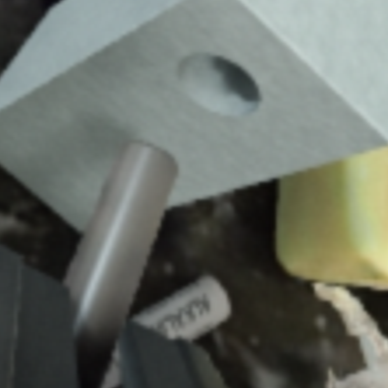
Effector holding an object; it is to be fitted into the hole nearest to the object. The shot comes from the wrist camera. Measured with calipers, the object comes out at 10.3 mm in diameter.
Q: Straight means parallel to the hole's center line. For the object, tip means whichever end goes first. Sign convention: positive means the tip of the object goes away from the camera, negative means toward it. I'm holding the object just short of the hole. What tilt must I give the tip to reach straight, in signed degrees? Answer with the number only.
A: 9
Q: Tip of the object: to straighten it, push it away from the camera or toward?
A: Away
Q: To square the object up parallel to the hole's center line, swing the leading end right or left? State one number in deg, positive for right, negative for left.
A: 5
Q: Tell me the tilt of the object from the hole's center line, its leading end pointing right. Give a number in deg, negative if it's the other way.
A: -5
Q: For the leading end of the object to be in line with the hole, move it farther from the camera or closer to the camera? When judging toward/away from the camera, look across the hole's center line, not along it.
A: Closer
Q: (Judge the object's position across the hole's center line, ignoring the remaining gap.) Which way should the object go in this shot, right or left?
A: It should go right.
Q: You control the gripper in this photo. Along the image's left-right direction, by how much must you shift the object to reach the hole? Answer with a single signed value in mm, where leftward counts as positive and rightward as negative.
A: -5.0 mm
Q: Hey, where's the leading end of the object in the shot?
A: [150, 153]
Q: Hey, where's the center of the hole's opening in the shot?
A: [217, 85]
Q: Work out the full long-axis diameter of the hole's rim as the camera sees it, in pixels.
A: 91 px
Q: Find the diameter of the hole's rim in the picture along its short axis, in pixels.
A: 53 px
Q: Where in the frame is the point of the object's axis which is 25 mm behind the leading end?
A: [90, 310]
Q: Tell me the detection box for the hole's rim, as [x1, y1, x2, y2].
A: [176, 53, 260, 116]
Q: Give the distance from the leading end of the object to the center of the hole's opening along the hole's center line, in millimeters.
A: 13.1 mm
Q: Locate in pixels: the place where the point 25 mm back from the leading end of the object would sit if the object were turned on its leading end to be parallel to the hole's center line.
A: [79, 295]
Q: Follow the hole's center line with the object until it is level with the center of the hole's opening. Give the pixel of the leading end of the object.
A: [181, 93]
